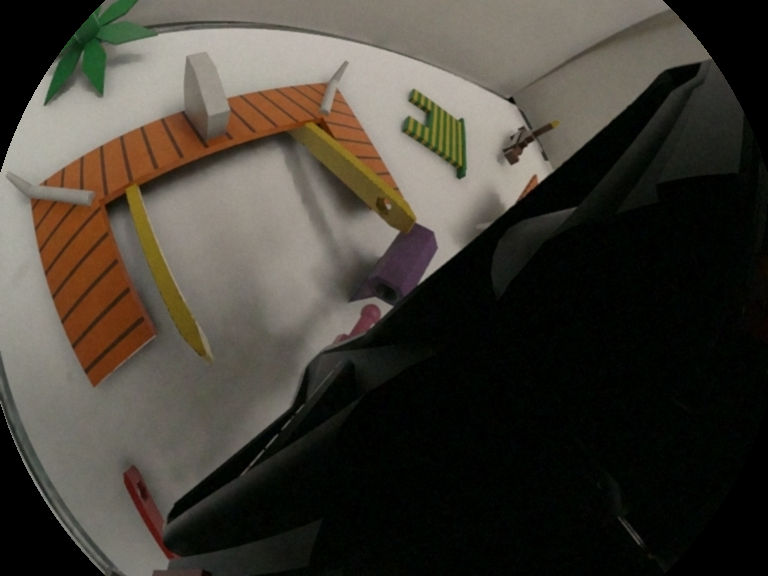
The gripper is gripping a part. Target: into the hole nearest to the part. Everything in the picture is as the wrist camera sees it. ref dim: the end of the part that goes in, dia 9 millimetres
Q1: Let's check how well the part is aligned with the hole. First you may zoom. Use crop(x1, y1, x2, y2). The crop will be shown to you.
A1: crop(330, 250, 430, 350)
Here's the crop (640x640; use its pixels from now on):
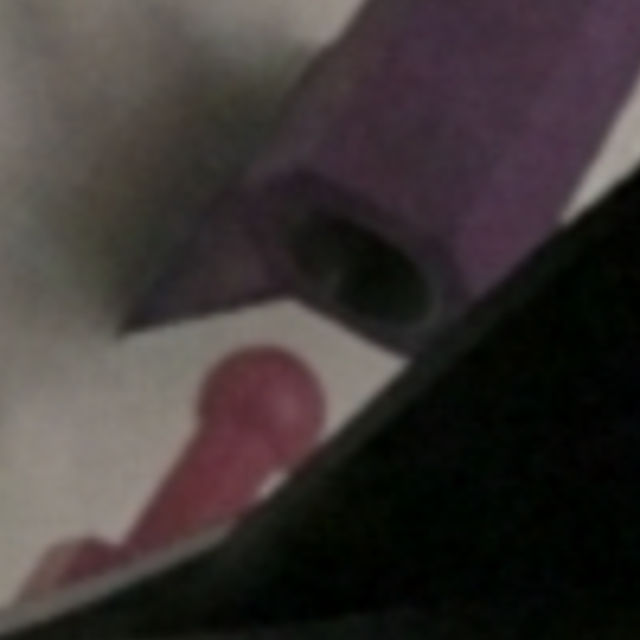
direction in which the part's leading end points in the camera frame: [0.44, -0.68, 0.59]
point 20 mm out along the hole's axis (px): [202, 513]
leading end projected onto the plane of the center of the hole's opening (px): [327, 306]
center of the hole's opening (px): [357, 269]
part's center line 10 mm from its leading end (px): [220, 472]
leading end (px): [291, 362]
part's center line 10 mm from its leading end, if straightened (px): [216, 479]
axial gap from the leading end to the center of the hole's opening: 5.1 mm
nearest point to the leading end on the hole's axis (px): [320, 328]
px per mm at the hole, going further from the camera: 7.2

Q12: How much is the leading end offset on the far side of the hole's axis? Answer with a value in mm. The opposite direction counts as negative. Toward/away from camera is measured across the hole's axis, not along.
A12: +6.8

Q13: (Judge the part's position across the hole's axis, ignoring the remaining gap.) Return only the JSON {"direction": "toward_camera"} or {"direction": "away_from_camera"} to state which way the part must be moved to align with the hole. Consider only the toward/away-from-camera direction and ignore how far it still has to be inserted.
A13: {"direction": "toward_camera"}
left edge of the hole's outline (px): [285, 224]
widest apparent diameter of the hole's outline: 169 px
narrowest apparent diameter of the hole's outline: 81 px

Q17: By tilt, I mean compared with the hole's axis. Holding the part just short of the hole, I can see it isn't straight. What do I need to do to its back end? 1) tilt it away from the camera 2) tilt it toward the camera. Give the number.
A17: 1

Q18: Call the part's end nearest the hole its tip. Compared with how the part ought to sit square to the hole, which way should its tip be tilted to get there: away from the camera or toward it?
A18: Toward it
